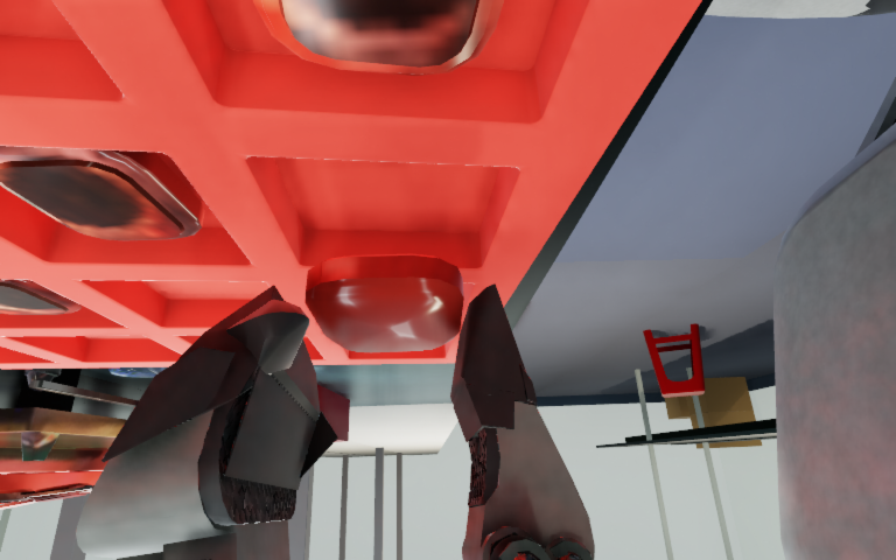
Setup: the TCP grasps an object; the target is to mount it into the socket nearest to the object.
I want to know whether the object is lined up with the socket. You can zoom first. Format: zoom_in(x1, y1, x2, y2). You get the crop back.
zoom_in(110, 0, 600, 490)
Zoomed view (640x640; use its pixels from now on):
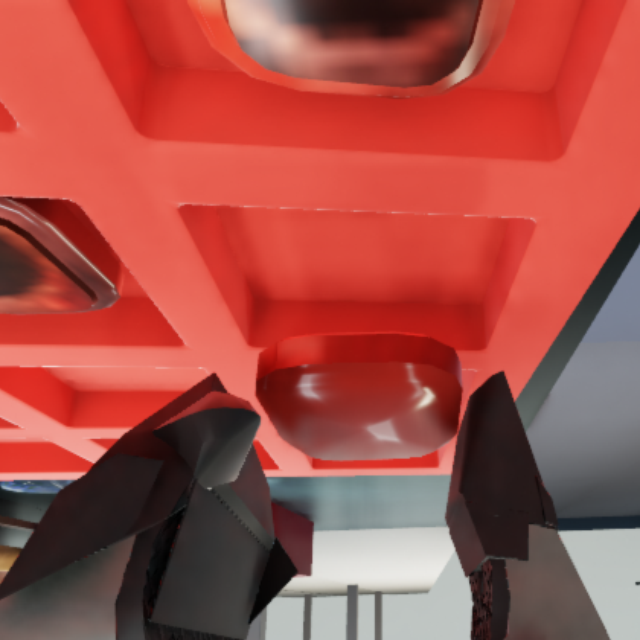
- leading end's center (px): [365, 379]
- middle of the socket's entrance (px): [367, 296]
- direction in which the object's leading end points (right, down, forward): [-0.04, -0.89, 0.45]
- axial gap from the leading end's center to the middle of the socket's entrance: 15 mm
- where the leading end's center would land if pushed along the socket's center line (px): [366, 302]
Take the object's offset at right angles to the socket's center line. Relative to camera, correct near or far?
Near
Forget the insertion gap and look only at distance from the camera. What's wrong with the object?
Too far from the camera.
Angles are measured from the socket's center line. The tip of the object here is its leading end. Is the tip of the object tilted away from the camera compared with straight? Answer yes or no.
yes
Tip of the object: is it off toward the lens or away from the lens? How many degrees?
Away from the lens, 6°
